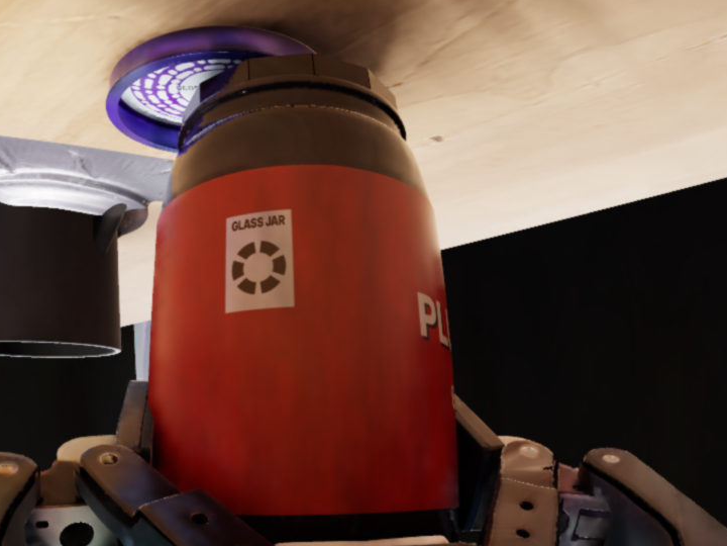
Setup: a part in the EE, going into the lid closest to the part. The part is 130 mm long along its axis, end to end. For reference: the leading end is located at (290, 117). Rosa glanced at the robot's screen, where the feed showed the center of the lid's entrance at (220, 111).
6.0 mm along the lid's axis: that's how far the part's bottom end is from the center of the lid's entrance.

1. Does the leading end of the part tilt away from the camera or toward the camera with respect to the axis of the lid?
away
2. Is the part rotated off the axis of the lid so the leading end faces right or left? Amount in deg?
1.0 degrees right
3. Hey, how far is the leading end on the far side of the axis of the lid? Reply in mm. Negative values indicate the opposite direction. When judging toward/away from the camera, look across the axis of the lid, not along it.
-6.0
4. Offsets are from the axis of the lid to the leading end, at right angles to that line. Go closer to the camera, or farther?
Farther.
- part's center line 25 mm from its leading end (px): (294, 197)
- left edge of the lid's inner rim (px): (119, 117)
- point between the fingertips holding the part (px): (283, 409)
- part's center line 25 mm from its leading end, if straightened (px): (295, 202)
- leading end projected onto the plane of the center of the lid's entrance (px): (288, 99)
